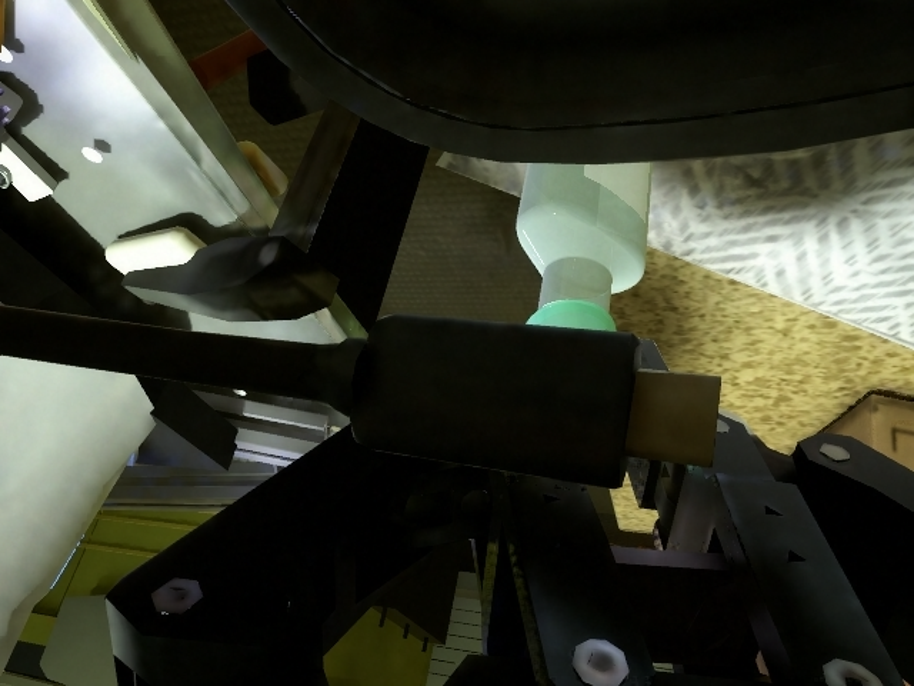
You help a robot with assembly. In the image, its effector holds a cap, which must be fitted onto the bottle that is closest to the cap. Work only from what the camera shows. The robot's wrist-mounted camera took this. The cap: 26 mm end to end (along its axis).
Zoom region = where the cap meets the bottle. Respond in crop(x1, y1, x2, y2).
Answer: crop(480, 230, 630, 380)
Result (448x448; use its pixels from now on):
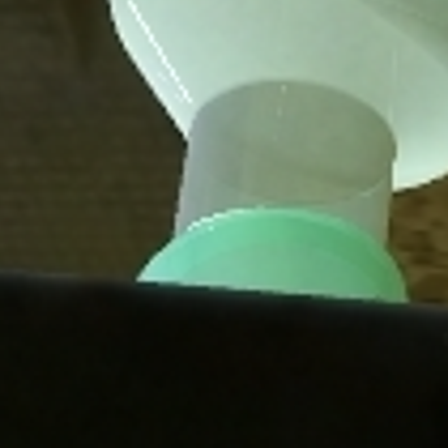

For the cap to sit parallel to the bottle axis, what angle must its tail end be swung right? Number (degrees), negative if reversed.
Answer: -10

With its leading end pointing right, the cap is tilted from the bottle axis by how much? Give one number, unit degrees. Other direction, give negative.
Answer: -10

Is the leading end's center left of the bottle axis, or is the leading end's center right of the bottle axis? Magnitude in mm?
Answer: 0.3 mm left

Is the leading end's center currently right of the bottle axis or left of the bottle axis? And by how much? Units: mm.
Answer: 0.3 mm left

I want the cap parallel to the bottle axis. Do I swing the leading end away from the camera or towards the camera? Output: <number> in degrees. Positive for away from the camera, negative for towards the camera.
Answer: -16

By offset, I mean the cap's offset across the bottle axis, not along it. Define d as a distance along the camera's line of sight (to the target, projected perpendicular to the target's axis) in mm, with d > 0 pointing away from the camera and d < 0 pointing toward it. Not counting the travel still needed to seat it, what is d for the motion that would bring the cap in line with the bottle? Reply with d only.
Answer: 2.1

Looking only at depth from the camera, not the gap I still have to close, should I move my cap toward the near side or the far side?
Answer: Toward the far side.

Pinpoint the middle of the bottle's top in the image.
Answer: [275, 269]

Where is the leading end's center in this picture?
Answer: [265, 312]

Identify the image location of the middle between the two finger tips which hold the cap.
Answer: [268, 430]

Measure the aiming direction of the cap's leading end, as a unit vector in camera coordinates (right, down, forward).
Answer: [0.03, -0.69, 0.73]

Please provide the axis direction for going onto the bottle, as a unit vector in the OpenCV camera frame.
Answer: [0.19, -0.85, 0.50]

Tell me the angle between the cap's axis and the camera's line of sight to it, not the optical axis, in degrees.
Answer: 43

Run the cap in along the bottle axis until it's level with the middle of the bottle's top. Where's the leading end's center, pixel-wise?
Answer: [273, 255]
